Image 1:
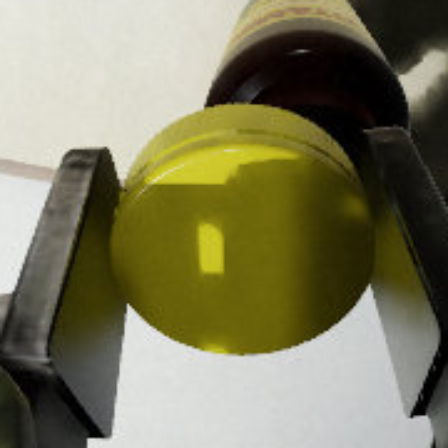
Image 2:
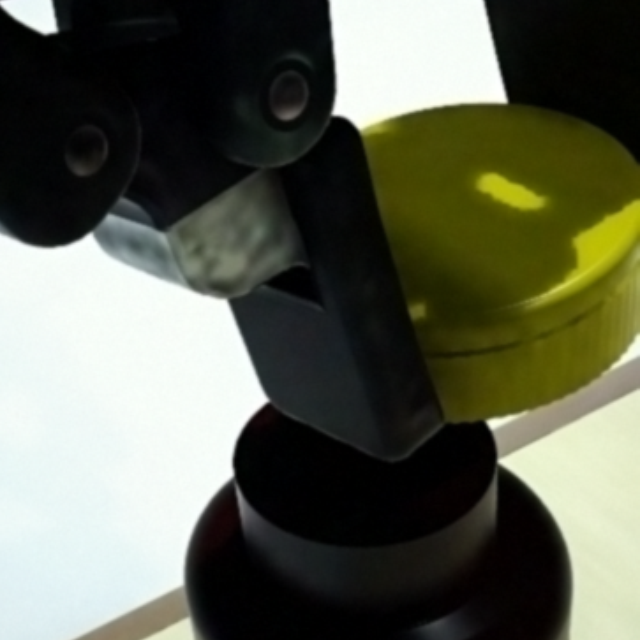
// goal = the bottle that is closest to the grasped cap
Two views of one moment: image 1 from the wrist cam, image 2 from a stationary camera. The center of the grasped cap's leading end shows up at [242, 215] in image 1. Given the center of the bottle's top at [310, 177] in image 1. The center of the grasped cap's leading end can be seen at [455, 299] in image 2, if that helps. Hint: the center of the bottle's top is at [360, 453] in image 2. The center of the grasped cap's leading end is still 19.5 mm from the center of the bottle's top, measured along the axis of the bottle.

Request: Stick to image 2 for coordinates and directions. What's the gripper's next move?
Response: Tilt the grasped cap's rear end 3 deg right and 4 deg farther from the camera, pivoting on its leading end. Shift the grasped cap 11.6 mm left and 5.5 mm closer to the camera. Then guide it straight on.
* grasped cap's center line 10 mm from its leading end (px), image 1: [243, 250]
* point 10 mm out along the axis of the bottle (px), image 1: [313, 203]
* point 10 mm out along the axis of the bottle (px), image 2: [356, 394]
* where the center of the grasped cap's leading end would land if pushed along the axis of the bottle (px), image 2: [456, 421]
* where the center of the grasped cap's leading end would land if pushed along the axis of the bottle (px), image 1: [249, 161]
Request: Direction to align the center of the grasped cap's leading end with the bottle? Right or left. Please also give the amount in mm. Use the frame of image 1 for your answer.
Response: 12.4 mm right
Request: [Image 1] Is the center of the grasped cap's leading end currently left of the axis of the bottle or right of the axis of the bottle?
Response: left
